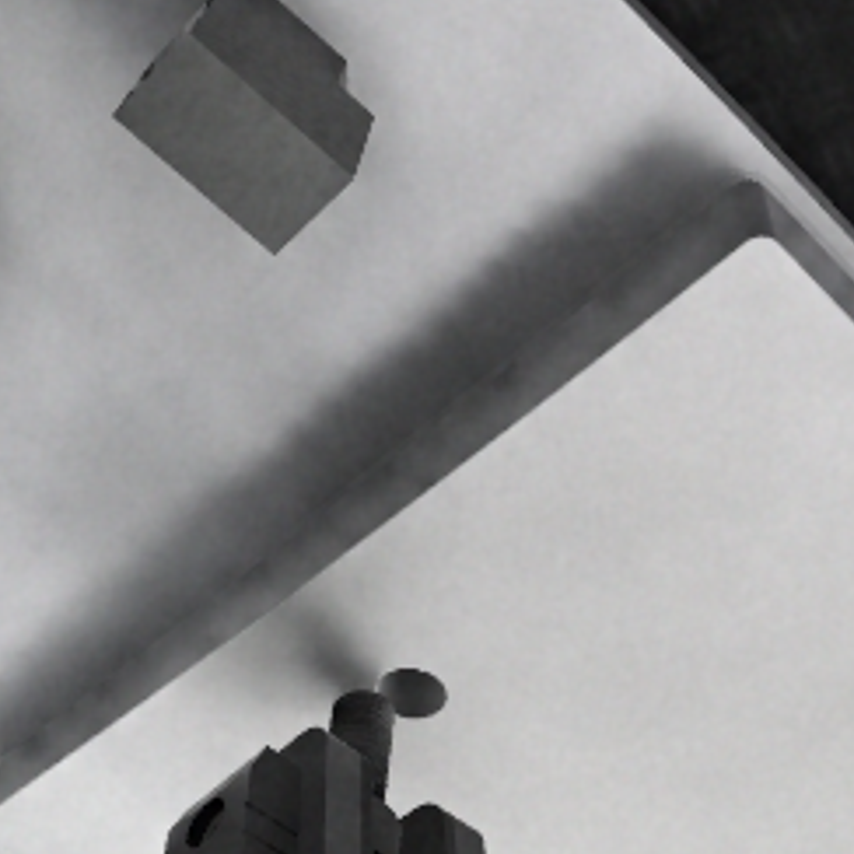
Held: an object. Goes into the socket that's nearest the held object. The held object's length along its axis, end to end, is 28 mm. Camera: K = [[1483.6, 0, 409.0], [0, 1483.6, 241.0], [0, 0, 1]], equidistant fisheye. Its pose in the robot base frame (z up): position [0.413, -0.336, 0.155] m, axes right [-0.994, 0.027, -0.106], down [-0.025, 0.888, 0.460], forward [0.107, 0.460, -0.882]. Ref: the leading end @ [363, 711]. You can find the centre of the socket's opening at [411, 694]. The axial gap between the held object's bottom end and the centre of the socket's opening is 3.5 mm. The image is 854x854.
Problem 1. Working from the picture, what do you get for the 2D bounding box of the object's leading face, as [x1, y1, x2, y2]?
[332, 688, 395, 733]

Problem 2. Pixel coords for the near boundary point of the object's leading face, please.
[367, 688]

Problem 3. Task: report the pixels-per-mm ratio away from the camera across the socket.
5.4

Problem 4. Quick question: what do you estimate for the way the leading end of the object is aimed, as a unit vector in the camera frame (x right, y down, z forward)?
[0.07, -0.41, 0.91]

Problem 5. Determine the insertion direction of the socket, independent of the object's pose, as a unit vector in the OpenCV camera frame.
[0.11, -0.46, 0.88]

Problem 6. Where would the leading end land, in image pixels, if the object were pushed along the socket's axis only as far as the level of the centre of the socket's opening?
[367, 692]

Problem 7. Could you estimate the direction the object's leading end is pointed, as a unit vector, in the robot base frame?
[0.04, 0.05, -1.00]

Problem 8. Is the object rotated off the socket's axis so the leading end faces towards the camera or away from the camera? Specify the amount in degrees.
away, 3°

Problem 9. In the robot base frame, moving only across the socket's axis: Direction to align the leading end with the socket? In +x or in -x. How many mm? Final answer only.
-x, 5.6 mm

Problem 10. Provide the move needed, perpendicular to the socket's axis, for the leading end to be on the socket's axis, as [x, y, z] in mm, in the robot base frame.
[-5.6, -0.1, 0.0]

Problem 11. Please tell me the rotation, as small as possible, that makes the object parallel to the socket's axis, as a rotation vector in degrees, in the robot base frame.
[-3, 2, 0]

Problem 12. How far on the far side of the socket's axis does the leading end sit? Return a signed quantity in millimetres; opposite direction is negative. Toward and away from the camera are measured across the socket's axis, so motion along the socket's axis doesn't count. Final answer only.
0.9

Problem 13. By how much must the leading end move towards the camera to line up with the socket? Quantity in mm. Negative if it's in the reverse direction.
0.9
